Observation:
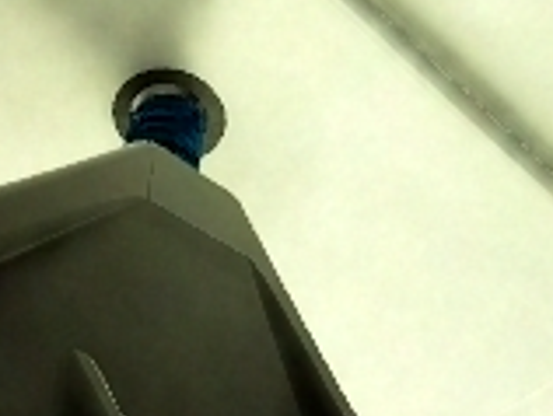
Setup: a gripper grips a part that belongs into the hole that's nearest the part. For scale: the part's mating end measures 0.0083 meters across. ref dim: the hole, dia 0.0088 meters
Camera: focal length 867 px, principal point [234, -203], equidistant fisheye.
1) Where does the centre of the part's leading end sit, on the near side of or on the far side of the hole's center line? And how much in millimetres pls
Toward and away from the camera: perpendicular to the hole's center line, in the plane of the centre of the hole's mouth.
0.0 mm

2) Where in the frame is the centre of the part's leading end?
[168, 124]

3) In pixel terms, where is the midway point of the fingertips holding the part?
[119, 218]

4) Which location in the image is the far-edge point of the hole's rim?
[160, 148]

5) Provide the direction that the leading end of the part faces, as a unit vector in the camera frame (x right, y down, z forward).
[0.04, -0.13, 0.99]

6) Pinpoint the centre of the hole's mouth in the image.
[168, 117]

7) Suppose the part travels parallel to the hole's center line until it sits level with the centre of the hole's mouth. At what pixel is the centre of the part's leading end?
[169, 118]
